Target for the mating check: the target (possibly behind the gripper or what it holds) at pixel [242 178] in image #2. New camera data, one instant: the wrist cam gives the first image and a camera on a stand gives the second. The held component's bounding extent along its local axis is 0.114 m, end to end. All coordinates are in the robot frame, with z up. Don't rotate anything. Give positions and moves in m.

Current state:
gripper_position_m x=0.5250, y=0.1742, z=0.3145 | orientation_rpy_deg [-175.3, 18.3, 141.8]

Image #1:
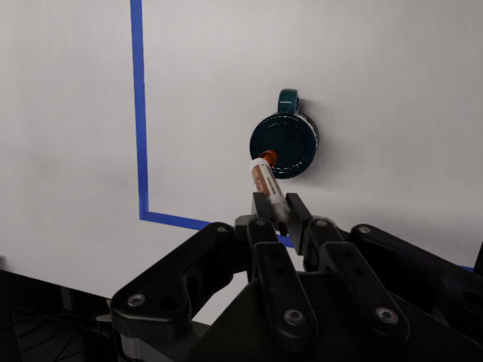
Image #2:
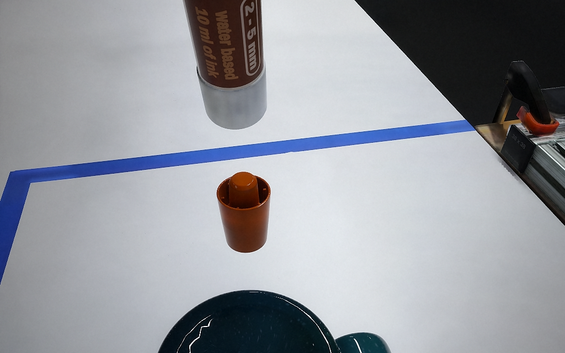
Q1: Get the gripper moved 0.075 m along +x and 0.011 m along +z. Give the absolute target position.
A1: x=0.6000, y=0.1742, z=0.3255
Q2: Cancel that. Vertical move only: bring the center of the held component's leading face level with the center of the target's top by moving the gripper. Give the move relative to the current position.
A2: x=0.0000, y=0.0000, z=-0.0267
